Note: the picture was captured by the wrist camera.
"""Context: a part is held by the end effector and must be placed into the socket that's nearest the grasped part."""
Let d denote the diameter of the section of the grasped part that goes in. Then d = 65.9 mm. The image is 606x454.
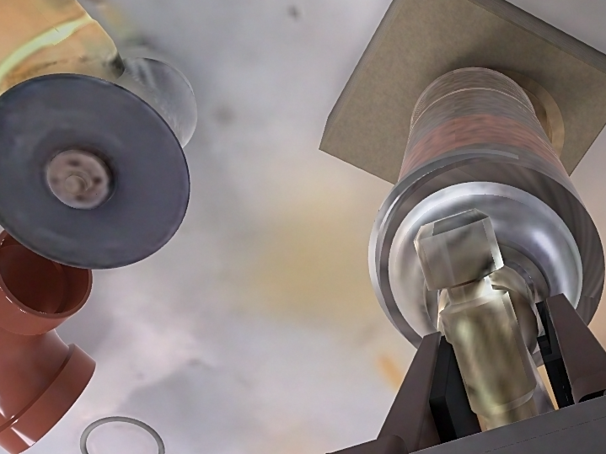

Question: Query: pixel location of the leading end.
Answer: (473, 129)
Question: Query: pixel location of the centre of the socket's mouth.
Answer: (489, 138)
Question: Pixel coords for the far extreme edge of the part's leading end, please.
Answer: (484, 189)
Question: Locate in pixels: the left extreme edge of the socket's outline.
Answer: (427, 149)
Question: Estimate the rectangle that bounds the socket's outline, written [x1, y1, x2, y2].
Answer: [426, 80, 552, 193]
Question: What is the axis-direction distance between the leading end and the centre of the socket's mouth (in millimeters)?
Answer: 21.2 mm
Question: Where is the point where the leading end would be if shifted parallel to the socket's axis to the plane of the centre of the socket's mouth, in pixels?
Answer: (470, 112)
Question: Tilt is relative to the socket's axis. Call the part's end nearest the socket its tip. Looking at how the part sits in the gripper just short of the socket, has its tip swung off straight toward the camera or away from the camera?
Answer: Its tip has swung 13.0° away from the camera.
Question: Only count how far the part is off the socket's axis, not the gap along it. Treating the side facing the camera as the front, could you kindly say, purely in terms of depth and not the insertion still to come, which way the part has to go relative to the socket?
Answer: Toward the back
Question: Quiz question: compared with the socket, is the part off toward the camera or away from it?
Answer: Toward it
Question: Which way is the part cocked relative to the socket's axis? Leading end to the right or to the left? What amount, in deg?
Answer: 0.0°
